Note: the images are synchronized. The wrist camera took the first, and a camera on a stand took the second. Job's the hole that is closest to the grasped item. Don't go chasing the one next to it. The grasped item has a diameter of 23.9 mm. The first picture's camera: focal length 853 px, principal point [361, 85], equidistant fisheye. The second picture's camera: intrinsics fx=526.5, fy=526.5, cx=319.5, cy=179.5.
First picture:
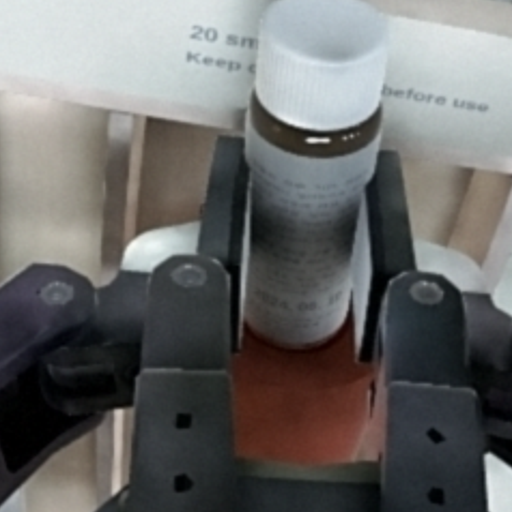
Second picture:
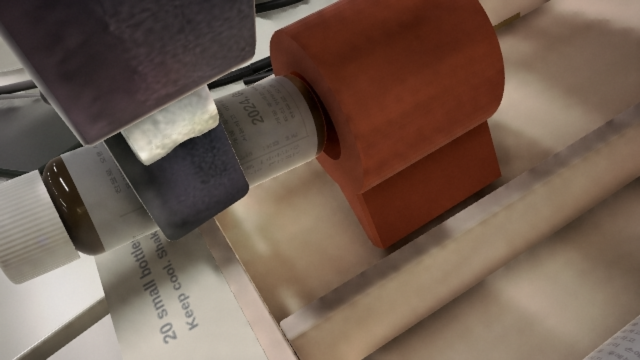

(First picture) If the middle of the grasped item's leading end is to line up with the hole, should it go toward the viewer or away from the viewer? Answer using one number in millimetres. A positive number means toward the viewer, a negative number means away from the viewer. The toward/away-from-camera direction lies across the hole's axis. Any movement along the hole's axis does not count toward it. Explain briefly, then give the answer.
The first picture: leading end at [293, 308], hole at [292, 309]
The second picture: leading end at [304, 114], hole at [313, 116]
Let g be the gap along the axis, d the offset away from the first picture's camera, and s the offset to the right in the first picture
s ≈ 0.2 mm
In the first picture it looks 0.3 mm out along the axis: 0.73 g + 0.68 d = 0.3
In the second picture it looks 2.0 mm out along the axis: 0.96 g + 0.19 d + 0.19 s = 2.0
Solving: g = 2.5 mm, d = -2.2 mm
Answer: -2.2

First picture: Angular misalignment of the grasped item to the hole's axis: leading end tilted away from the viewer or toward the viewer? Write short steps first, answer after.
If it were straight, the grasped item would be seen about 47° from end-on
It's seen about 36° from end-on
Its back end leans 47 - 36 = 11° toward the viewer, so its leading end points away from the viewer
Answer: Away

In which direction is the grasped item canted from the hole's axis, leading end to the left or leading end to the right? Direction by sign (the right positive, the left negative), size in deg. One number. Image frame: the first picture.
4
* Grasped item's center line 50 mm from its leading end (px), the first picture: [311, 148]
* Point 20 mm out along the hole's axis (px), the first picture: [307, 243]
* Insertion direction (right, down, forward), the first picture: [-0.21, 0.86, 0.46]
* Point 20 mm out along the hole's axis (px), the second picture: [249, 150]
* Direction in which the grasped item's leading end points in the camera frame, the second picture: [0.82, -0.39, 0.41]
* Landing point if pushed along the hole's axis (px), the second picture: [312, 110]
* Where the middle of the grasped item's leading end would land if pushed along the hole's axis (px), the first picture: [291, 316]

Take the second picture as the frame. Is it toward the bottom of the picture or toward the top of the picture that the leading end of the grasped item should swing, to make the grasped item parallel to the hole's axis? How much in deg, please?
Up, 5 deg

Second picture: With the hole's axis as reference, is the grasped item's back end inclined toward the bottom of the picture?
No
